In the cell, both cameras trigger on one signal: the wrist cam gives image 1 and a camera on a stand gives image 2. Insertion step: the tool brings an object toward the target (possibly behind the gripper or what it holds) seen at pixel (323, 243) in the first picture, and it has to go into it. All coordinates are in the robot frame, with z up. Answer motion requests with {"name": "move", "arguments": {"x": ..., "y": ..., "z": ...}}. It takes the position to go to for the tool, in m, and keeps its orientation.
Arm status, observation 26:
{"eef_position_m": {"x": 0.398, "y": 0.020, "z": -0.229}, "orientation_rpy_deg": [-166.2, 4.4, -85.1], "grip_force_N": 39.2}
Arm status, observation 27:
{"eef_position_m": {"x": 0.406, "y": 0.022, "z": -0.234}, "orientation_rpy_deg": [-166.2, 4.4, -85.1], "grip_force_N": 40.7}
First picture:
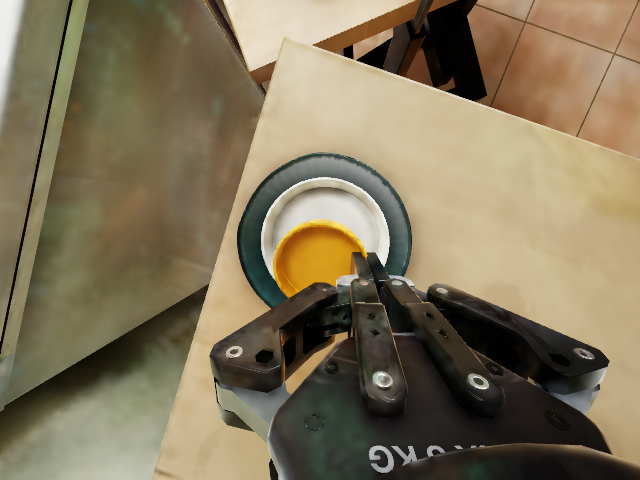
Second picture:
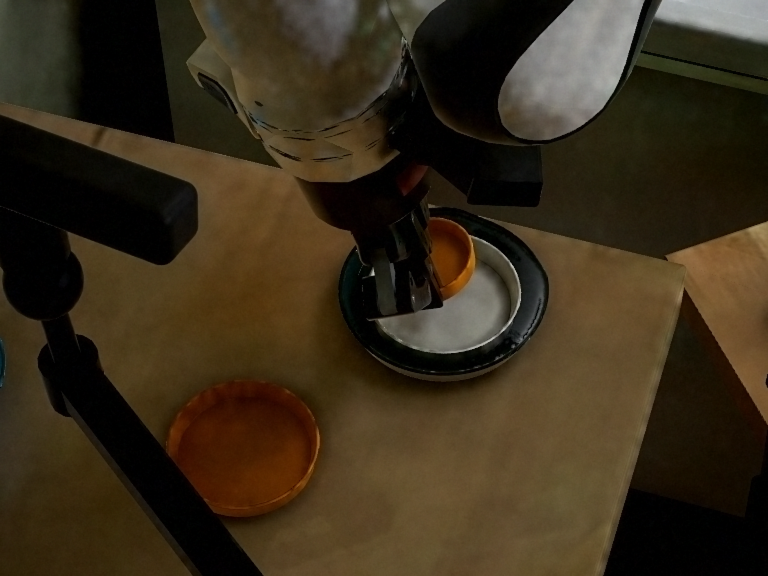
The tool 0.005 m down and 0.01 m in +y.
{"name": "move", "arguments": {"x": 0.406, "y": 0.032, "z": -0.239}}
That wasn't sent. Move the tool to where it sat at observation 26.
{"name": "move", "arguments": {"x": 0.398, "y": 0.020, "z": -0.229}}
